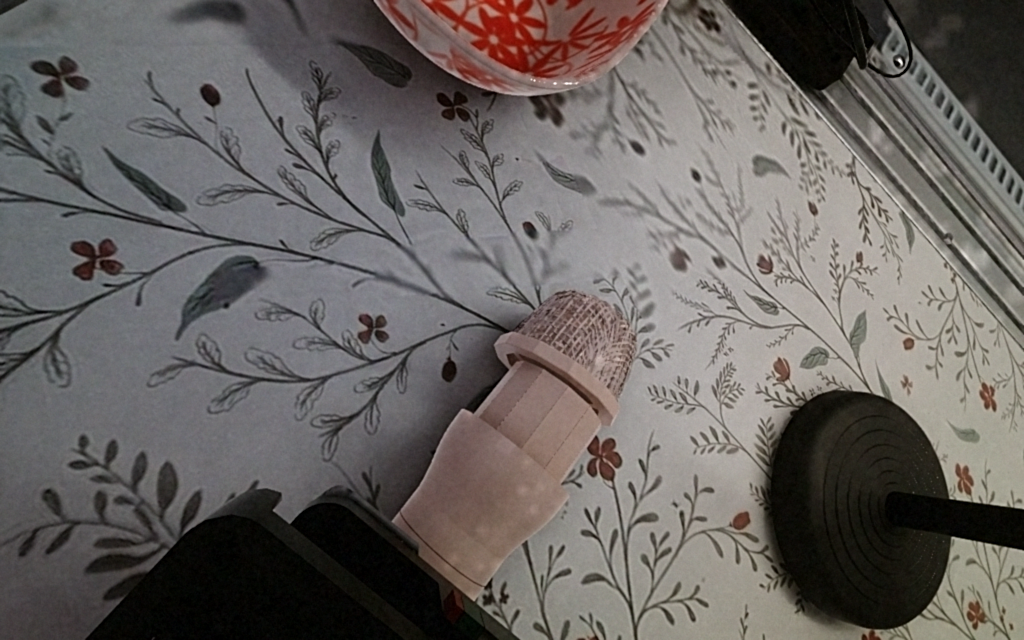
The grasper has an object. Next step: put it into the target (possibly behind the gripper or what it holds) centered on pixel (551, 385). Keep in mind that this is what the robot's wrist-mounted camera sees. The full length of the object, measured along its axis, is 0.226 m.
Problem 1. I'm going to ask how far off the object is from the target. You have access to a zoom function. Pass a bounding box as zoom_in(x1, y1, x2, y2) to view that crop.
zoom_in(390, 290, 700, 600)
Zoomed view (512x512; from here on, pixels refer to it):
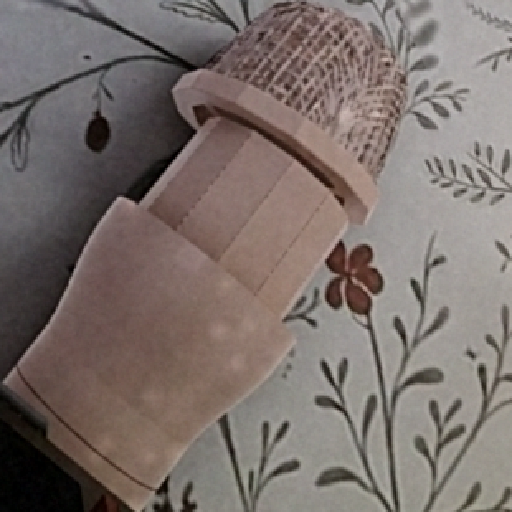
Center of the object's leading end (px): (276,173)
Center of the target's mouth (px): (266,158)
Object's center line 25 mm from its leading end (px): (204,268)
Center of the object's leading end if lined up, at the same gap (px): (260,168)
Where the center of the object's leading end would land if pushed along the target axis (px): (283,163)
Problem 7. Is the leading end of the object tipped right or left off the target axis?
Right
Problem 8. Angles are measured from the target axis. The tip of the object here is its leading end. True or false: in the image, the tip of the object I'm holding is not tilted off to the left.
True
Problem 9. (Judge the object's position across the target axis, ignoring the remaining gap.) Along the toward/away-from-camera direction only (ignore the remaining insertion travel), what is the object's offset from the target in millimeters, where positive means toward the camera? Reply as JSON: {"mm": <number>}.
{"mm": 5.0}
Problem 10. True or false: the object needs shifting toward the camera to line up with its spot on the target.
False
